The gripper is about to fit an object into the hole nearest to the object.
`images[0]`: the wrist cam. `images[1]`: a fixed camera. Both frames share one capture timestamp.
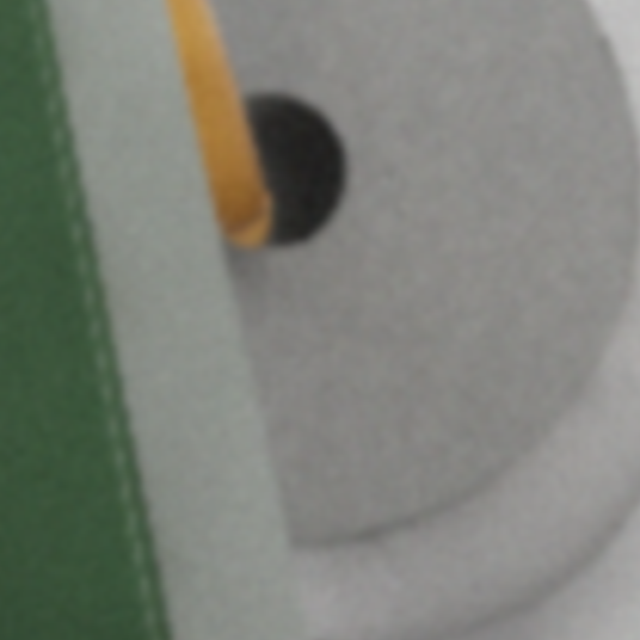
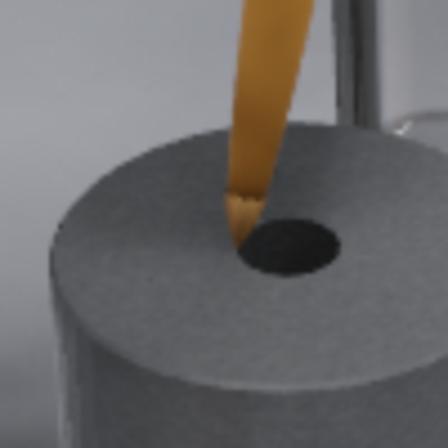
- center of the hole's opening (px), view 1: (268, 169)
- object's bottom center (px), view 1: (257, 246)
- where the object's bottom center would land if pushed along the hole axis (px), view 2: (237, 251)

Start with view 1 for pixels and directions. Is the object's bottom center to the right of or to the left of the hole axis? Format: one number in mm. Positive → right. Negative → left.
-1

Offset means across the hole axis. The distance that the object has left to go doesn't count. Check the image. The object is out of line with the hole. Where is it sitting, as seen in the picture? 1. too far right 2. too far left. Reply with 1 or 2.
2
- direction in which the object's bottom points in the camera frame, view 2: [-0.18, 0.86, 0.48]
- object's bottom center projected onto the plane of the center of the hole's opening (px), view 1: (258, 247)
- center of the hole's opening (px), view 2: (288, 247)

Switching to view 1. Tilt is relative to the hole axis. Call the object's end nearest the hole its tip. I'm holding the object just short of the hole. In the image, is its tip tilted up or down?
Down

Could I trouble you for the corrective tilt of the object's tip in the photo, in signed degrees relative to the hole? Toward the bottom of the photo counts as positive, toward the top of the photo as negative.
-11.2°

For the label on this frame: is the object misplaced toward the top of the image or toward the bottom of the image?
Bottom

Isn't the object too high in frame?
No
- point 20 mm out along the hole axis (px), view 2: (284, 72)
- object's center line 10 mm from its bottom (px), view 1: (224, 176)
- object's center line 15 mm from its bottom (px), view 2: (260, 113)
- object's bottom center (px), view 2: (237, 248)
